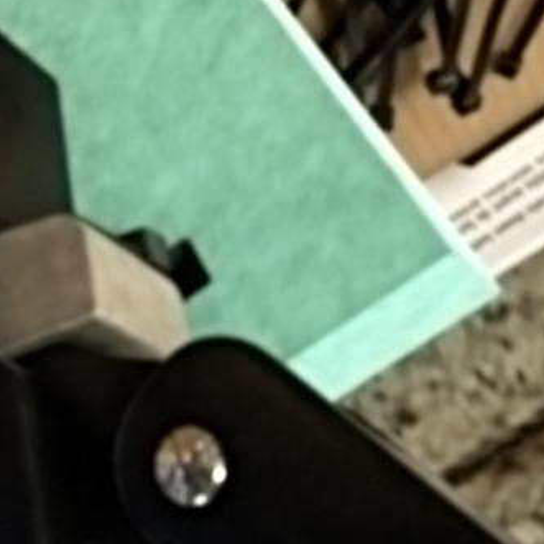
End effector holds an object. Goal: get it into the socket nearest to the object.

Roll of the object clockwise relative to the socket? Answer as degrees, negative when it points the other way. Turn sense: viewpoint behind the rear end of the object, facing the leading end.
16

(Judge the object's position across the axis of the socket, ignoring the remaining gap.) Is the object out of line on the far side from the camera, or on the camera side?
On the far side from the camera, 3.5 mm.

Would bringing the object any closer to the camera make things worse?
No

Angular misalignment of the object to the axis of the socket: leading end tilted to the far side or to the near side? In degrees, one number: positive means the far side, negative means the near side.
-3

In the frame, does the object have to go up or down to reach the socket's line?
It has to go down in the frame.

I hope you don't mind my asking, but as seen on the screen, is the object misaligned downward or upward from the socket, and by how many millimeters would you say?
Upward, 0.6 mm

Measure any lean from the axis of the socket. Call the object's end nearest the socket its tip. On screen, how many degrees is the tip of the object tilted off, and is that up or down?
3°, down

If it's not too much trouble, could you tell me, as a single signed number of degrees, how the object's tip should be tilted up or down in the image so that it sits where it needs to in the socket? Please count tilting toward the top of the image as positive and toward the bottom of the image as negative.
+3°
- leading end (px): (150, 264)
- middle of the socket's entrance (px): (172, 278)
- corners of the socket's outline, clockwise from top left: (134, 274), (186, 237), (211, 281), (157, 319)
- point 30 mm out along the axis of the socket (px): (64, 232)

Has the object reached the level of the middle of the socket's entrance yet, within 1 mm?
yes
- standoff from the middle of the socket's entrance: 0.8 mm
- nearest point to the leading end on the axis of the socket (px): (169, 277)
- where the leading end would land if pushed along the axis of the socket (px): (152, 265)
